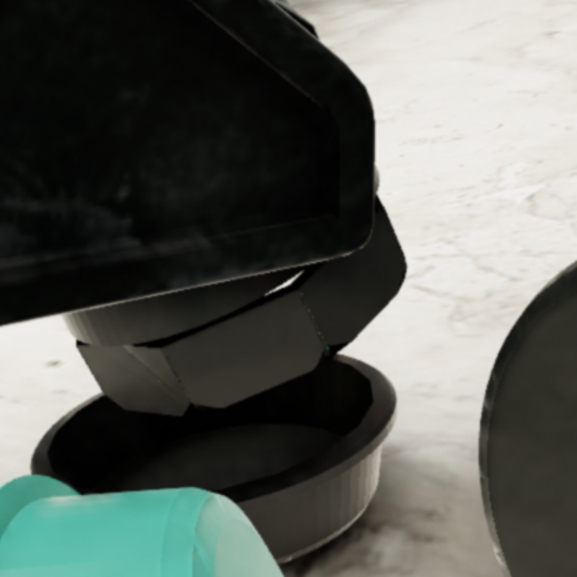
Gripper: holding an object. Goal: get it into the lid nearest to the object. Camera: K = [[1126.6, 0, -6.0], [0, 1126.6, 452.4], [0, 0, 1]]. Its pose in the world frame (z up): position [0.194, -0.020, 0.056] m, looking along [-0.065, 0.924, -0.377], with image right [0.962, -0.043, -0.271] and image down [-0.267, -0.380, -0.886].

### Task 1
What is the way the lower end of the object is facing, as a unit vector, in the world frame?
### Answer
[0.25, 0.07, -0.97]

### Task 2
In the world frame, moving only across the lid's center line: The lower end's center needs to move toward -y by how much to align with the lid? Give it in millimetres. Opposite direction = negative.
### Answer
-2

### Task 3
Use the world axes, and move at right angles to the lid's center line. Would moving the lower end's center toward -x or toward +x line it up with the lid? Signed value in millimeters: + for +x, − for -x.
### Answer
-6

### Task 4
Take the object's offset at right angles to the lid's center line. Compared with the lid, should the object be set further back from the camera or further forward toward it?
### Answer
Further back

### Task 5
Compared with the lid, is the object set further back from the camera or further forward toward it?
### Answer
Further forward

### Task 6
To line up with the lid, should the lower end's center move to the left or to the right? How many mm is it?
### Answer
6 mm left

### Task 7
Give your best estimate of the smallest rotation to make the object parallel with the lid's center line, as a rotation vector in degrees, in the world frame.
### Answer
[-4, 14, 0]

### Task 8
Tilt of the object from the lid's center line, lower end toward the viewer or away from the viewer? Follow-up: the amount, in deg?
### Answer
6.2 degrees away

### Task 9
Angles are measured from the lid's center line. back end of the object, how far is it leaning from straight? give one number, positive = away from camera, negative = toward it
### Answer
-6.2°

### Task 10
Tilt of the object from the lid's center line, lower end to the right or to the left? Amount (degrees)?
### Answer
13.6 degrees right
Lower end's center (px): (250,317)
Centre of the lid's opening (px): (204,418)
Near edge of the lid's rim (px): (215,491)
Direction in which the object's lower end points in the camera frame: [0.50, 0.77, 0.41]
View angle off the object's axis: 65.4 degrees
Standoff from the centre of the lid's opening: 10 mm
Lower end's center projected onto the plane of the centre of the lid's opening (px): (269,409)
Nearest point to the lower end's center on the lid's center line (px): (184,328)
